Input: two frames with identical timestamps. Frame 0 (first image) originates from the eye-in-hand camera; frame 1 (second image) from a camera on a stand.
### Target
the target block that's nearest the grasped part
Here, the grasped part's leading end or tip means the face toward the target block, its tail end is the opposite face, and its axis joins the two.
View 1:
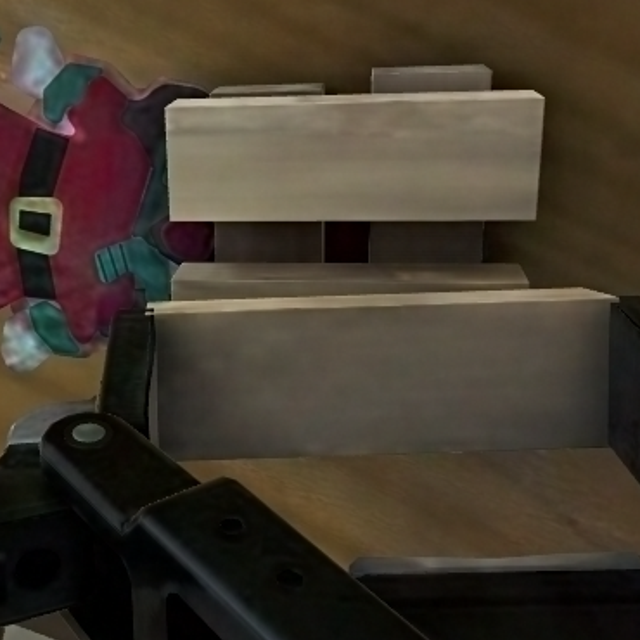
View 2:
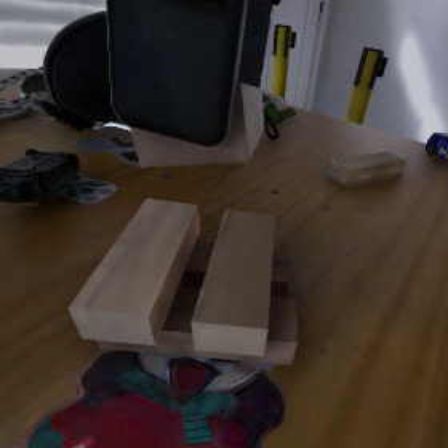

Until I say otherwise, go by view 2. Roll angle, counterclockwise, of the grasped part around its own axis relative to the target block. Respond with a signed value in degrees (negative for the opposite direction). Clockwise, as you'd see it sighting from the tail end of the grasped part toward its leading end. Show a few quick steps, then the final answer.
Across its leading end, its midline runs from (183, 146) to (259, 141)
Matched to the target block, that would run from (183, 146) to (259, 141)
So it's rolled about 0°
Answer: 0
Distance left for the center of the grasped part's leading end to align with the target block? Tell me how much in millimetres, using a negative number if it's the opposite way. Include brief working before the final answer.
Leading end at (221, 143), target block at (242, 256)
Gap along the axis ≈ 40.1 mm
Pushed straight on, it lands at (221, 248)
Its miss has a component of 21.1 px left
Scale that way ≈ 2.49 px/mm
Offset = 21.1 / 2.49 = 8.5 mm
Answer: -8.5
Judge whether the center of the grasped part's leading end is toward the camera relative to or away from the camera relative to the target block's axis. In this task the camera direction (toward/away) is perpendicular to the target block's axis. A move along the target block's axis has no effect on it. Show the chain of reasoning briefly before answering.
View 2: leading end at (221, 143), target block at (242, 256)
View 1: leading end at (365, 364), target block at (343, 335)
Let g be the gap along the axis, d the offset away from view 2's camera, and s the offset to the right in view 2
s ≈ -8.5 mm
In view 2 it looks 35.4 mm out along the axis: 0.81 g + 0.58 d + 0.02 s = 35.4
In view 1 it looks 3.9 mm across the axis (right is positive): 0.99 d + 0.15 s = 3.9
Solving: g = 40.2 mm, d = 5.2 mm
Answer: Away
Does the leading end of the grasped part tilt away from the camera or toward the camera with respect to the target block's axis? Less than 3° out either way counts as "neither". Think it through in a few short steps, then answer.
If it were straight, the grasped part would be seen about 72° from end-on
It's seen about 84° from end-on
Its tail end leans 84 - 72 = 12° away from the camera, so its leading end points toward the camera
Answer: Toward
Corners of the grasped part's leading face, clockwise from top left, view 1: (147, 302), (582, 287), (580, 425), (152, 439)
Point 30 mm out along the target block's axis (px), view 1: (340, 388)
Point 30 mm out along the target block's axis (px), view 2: (246, 183)
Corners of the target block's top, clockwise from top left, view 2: (224, 208), (276, 214), (269, 330), (189, 322)
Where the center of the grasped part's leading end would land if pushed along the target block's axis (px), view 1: (364, 295)
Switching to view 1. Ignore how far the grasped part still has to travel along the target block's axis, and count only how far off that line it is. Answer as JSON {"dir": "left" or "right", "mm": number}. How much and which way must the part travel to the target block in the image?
{"dir": "left", "mm": 4.2}
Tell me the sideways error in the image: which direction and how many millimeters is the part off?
Right, 4.2 mm
